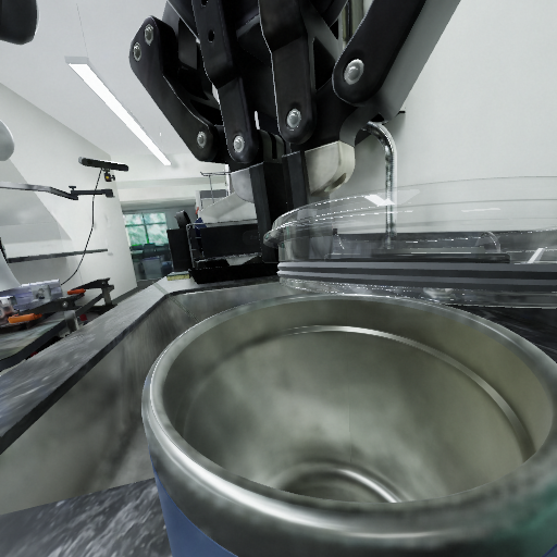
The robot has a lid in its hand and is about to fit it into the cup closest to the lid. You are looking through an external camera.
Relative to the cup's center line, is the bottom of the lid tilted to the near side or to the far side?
near side

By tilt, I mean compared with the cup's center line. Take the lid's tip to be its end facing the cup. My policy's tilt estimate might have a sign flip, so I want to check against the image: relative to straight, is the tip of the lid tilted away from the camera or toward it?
The tip is tilted toward the camera.

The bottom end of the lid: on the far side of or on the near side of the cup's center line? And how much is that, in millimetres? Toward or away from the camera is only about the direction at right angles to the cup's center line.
far side, 22 mm

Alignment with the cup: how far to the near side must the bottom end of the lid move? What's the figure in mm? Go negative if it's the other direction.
+22

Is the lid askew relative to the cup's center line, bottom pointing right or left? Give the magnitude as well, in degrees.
left, 3.0°

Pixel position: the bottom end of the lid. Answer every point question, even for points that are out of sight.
(405, 286)

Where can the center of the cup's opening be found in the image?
(325, 332)

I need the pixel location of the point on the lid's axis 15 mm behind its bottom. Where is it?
(407, 239)

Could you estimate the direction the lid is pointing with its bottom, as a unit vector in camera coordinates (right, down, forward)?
[-0.02, 1.00, 0.05]

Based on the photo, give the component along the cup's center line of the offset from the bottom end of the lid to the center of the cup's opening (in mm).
8 mm

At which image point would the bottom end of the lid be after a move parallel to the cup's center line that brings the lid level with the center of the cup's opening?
(404, 309)

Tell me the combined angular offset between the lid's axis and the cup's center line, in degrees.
10.3°
